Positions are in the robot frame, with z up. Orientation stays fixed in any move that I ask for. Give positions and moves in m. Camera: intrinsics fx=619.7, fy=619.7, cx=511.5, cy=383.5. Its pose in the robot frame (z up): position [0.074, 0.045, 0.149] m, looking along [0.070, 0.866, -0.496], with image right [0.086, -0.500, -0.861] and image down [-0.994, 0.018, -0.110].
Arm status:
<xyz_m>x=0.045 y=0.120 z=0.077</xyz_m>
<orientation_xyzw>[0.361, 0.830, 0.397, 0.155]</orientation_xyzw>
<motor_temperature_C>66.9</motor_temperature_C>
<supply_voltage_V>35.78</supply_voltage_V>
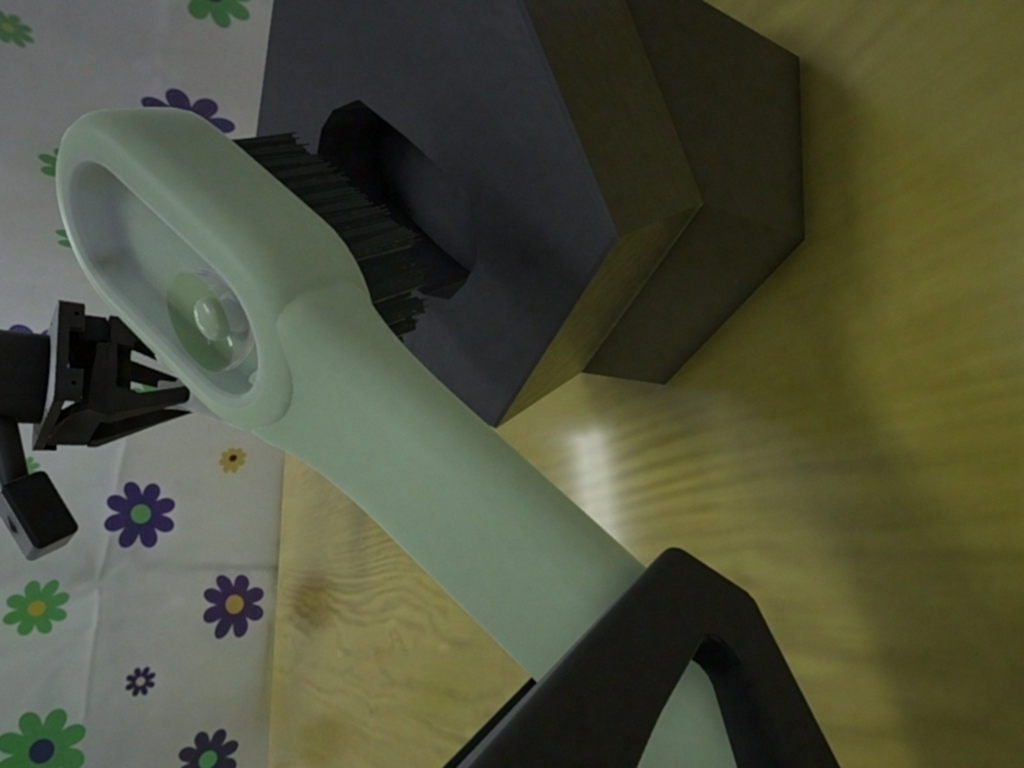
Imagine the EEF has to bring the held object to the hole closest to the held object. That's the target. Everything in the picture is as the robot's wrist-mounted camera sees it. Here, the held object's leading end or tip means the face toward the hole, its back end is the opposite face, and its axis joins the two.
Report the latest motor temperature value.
66.9 C
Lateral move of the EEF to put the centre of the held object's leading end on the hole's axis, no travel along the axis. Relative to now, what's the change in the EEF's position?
x=0.005 y=0.005 z=0.005
